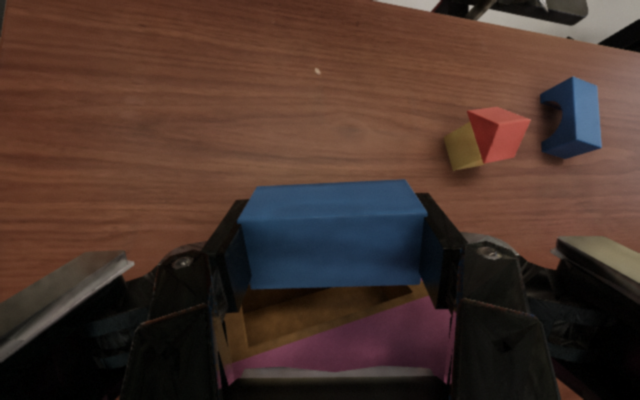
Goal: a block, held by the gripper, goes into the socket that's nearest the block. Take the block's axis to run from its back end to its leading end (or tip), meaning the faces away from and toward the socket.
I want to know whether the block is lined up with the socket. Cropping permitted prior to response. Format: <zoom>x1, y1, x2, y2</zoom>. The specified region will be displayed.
<zoom>230, 70, 560, 400</zoom>
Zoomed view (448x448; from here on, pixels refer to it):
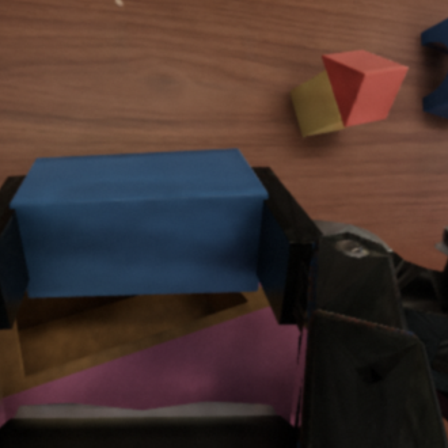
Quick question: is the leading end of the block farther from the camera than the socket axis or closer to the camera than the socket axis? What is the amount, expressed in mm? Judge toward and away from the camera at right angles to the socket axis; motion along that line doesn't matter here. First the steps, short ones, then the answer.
Leading end at (140, 261), socket at (124, 295)
Gap along the axis ≈ 10.6 mm
Pushed straight in, it lands at (141, 290)
Its miss has a component of 4.7 px farther from the camera
Scale that way ≈ 2.3 px/mm
Offset = 4.7 / 2.3 = 2.0 mm
Final answer: Farther, 2.0 mm
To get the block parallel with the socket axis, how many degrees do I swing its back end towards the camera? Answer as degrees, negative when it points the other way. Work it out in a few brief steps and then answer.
Leading end at (140, 261)
20 mm back along its center line: (137, 201)
If it were straight, that would be at (138, 201)
The difference has a component of 0.1 px closer to the camera
At about 1.78 px/mm, that's 0.1 / 1.78 = 0.1 mm
Its back end leans asin(0.1 / 20) = 0° that way
Final answer: 0
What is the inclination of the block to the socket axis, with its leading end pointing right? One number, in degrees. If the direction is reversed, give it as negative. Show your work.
Leading end at (140, 261)
20 mm back along its center line: (137, 201)
If it were straight, that would be at (138, 201)
The difference has a component of 0.6 px left
At about 3.71 px/mm, that's 0.6 / 3.71 = 0.2 mm
Its back end leans asin(0.2 / 20) = 1° that way, so its leading end points right
Final answer: +1
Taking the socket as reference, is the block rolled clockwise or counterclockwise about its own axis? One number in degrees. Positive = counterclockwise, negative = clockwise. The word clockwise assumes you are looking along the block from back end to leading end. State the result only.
-22
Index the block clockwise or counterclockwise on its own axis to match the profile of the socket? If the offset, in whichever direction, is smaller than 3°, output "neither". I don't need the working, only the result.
Counterclockwise
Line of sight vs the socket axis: 48°
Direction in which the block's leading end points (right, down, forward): [0.06, 0.90, 0.42]
